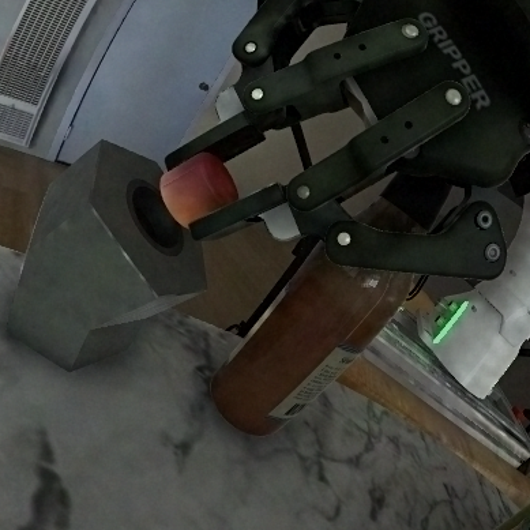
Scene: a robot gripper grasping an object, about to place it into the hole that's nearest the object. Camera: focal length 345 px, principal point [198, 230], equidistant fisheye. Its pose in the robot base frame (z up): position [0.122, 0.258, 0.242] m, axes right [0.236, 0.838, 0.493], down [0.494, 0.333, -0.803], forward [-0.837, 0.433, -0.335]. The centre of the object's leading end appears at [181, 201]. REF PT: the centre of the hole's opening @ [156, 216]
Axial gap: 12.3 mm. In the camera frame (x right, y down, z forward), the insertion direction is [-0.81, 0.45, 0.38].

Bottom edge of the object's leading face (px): [196, 228]
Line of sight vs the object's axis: 63°
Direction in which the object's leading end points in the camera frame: [-0.80, 0.40, 0.45]
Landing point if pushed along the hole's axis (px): [157, 215]

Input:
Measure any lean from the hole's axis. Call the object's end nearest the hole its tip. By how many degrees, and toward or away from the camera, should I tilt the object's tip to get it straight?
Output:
5 degrees, toward the camera.

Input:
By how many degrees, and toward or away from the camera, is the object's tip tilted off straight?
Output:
5 degrees, away from the camera.

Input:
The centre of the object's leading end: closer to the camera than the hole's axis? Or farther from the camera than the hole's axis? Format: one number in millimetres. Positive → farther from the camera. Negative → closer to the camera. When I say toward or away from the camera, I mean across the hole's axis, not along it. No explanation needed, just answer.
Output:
+0.7

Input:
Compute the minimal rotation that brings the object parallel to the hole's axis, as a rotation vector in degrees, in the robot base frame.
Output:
[-1, -5, 2]

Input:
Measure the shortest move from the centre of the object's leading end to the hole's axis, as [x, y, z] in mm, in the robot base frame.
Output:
[0.7, -0.2, -0.1]

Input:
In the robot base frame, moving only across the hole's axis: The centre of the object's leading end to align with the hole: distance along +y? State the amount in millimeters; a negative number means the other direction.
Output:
-0.2
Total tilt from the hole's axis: 5°
